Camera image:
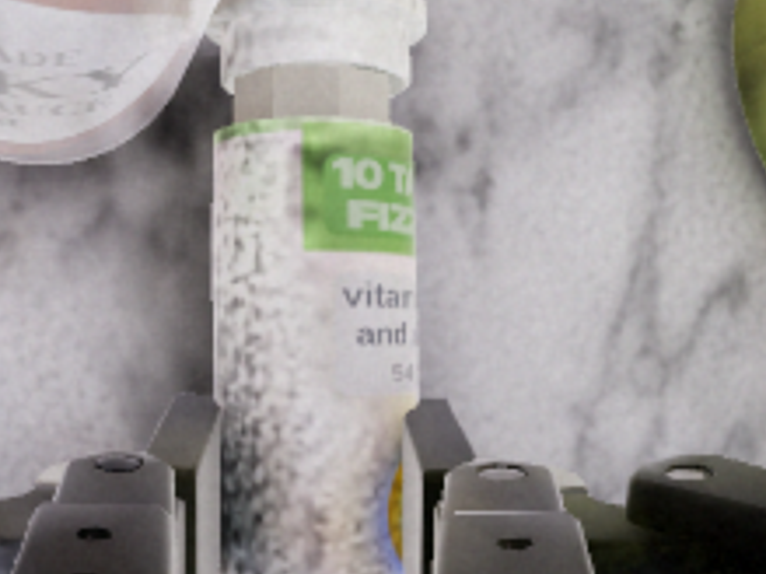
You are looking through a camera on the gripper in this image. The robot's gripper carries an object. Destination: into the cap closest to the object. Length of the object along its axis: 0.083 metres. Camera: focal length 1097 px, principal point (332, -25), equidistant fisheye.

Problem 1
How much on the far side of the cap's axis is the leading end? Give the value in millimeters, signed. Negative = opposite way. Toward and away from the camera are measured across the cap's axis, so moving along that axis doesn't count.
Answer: -3
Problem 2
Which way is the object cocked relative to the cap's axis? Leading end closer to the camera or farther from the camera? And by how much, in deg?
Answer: closer, 1°
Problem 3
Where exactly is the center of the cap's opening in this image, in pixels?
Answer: (315, 86)
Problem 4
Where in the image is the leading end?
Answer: (313, 82)
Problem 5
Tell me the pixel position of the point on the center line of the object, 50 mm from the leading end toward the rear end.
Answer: (314, 425)
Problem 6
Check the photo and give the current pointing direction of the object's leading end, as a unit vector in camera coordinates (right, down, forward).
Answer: [-0.01, -0.94, 0.33]
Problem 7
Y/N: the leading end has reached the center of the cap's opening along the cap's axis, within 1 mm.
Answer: yes
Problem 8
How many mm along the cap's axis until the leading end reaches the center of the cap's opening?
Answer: 0 mm
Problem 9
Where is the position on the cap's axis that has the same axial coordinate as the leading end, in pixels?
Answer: (315, 87)
